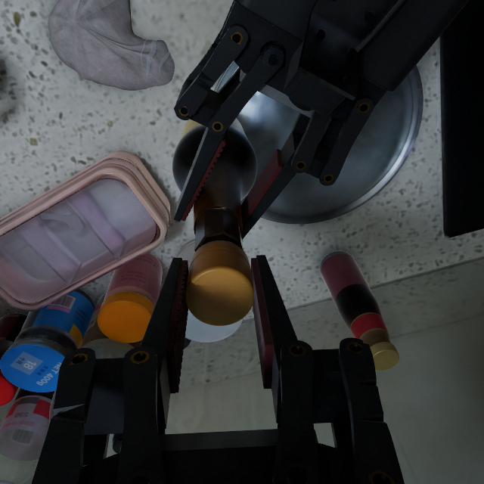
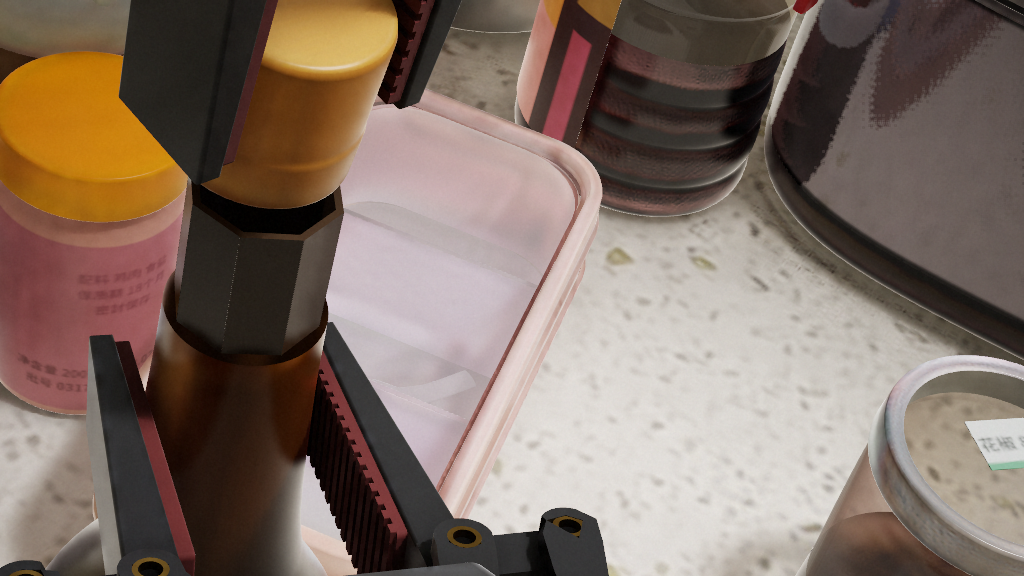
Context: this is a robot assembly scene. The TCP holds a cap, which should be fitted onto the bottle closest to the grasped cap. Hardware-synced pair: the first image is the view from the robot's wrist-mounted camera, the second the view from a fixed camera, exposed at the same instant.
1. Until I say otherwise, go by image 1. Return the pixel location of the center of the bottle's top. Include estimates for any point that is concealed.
(219, 253)
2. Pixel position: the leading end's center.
(219, 267)
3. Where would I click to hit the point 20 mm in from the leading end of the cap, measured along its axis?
(220, 285)
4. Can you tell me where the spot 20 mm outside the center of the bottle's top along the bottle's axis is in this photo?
(220, 274)
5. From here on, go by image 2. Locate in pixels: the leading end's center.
(258, 140)
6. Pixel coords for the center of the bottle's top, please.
(266, 186)
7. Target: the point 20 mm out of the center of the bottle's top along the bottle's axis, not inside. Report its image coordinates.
(282, 97)
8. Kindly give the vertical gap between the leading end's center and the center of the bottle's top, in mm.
7 mm
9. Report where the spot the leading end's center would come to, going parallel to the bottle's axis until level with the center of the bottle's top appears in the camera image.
(253, 172)
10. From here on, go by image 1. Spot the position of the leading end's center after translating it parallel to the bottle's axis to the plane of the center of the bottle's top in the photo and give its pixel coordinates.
(219, 259)
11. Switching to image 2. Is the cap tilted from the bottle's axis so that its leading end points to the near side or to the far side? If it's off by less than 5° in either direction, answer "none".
none
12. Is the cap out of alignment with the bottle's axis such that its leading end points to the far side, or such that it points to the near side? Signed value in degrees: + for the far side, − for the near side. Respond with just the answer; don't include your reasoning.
4
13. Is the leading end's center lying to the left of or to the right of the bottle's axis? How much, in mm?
Left, 3 mm
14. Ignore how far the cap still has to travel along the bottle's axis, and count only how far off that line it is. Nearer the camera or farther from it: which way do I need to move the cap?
Nearer the camera.
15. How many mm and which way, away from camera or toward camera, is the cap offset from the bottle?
3 mm away from the camera.
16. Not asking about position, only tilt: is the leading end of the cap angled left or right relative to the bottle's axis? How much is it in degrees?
Left, 5°
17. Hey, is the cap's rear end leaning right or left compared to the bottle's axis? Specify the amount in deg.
Right, 5°
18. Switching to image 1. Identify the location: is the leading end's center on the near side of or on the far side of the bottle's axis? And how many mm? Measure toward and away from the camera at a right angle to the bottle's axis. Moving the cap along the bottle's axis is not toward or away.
Far side, 4 mm
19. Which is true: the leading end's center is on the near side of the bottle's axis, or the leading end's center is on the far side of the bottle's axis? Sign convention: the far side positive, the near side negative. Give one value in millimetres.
4
